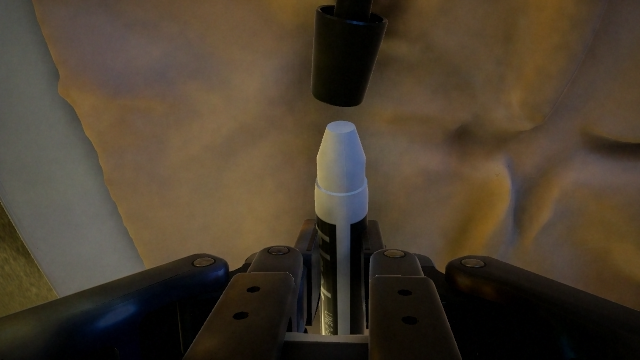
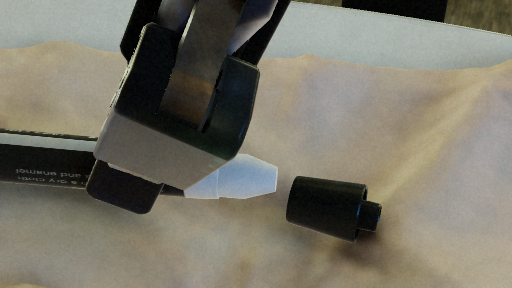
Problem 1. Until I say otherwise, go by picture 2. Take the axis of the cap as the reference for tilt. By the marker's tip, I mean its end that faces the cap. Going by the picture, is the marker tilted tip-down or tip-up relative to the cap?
tip-up
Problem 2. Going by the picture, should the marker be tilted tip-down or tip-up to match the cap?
tip-down
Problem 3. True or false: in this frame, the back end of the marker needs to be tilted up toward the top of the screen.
True
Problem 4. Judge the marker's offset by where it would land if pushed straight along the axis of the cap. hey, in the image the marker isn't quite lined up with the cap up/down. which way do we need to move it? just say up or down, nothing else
down
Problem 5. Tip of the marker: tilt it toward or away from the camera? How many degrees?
Toward, 8°
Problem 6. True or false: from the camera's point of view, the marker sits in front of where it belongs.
True
